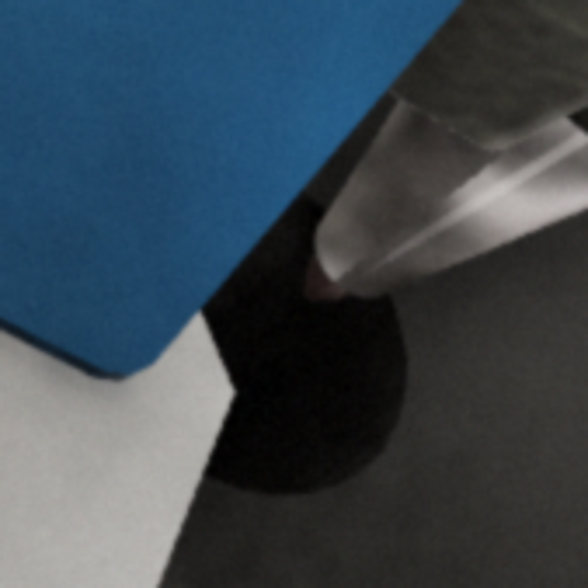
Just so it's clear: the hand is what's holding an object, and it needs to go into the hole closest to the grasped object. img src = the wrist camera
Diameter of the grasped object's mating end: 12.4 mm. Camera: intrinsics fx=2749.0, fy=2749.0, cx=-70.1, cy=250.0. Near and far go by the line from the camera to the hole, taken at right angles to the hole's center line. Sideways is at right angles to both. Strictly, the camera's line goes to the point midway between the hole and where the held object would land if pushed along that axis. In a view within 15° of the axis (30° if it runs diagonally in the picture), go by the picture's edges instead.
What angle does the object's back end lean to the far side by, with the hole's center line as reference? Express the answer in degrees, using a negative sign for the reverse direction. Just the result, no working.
3
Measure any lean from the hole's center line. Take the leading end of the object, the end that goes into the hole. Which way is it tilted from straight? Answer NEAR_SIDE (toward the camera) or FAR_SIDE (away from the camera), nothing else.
NEAR_SIDE
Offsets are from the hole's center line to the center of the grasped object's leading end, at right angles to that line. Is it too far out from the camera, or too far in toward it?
Too far out from the camera, 3 mm.
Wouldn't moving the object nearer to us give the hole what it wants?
Yes
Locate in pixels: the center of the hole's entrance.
(247,322)
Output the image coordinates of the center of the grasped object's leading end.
(309,293)
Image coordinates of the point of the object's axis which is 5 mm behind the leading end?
(386,229)
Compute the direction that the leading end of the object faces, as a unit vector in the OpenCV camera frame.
[-0.44, 0.47, 0.77]
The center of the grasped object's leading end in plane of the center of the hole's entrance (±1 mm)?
Yes
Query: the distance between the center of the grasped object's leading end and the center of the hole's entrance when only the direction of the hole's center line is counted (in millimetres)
0
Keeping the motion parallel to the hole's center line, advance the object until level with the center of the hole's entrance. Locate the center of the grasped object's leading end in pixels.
(305,297)
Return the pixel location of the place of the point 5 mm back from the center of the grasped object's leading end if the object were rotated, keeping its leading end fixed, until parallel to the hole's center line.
(382,232)
